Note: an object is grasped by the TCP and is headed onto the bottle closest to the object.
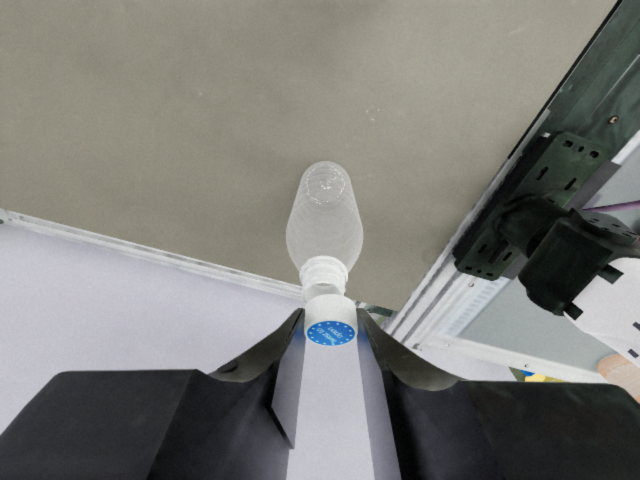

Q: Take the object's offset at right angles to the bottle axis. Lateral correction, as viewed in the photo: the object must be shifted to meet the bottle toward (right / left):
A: Left
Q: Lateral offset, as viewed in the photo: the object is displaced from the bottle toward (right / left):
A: Right
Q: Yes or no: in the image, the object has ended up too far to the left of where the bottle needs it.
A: No
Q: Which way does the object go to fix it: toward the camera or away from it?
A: Toward the camera, 5 mm.
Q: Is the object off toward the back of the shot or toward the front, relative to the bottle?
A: Toward the back
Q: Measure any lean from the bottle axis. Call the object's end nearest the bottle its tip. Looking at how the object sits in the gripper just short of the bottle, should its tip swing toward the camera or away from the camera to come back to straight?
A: Its tip should swing 9° away from the camera.
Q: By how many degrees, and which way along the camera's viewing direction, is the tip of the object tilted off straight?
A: 9° toward the camera
